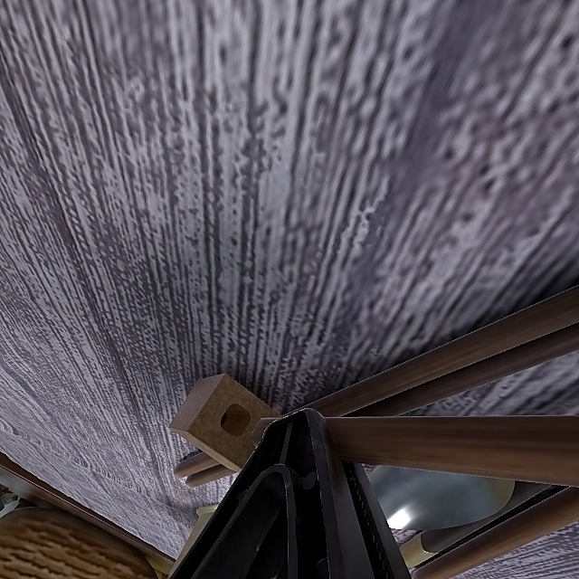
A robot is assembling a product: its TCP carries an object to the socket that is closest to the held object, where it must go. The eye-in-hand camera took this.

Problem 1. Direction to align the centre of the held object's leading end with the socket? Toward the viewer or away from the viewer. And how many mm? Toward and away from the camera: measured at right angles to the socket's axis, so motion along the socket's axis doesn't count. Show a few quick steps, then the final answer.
Leading end at (262,435), socket at (235,420)
Gap along the axis ≈ 20.9 mm
Pushed straight in, it lands at (233,430)
Its miss has a component of 0.9 px toward the viewer
Scale that way ≈ 3.08 px/mm
Offset = 0.9 / 3.08 = 0.3 mm
=> Away, 0.3 mm
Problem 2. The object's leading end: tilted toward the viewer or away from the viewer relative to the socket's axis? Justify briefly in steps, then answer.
If it were straight, the object would be seen about 26° from end-on
It's seen about 37° from end-on
Its back end leans 37 - 26 = 11° away from the viewer, so its leading end points toward the viewer
=> Toward
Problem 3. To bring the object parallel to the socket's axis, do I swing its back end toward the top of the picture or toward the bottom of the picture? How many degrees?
Down, 3 deg
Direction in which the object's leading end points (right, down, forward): [-0.66, 0.27, 0.71]
